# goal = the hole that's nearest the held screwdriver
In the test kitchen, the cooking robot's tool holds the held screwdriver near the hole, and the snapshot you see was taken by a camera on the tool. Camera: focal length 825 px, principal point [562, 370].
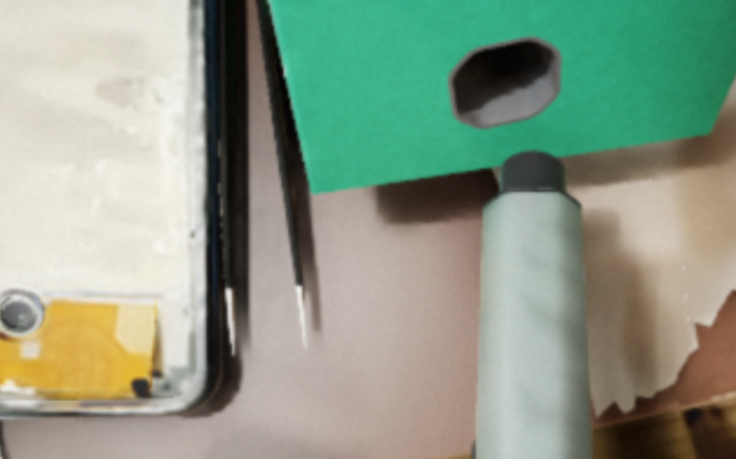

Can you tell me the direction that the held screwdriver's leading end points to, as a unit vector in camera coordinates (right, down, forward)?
[-0.02, -0.87, 0.49]

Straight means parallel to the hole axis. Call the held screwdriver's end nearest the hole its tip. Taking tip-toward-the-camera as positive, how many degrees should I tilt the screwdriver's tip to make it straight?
9 degrees

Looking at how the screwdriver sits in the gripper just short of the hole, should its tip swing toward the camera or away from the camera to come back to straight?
Its tip should swing 9° toward the camera.

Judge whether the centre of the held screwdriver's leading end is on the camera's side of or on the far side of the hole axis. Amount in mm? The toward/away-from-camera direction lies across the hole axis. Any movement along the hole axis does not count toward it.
far side, 9.0 mm

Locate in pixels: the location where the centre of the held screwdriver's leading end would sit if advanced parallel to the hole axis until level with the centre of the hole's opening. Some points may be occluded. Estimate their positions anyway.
[514, 118]

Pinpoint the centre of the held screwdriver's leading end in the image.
[532, 170]

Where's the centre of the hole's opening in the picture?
[506, 85]

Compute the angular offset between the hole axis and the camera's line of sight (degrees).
49°

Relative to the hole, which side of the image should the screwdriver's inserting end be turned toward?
Left

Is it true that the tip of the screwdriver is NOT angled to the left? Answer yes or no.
yes
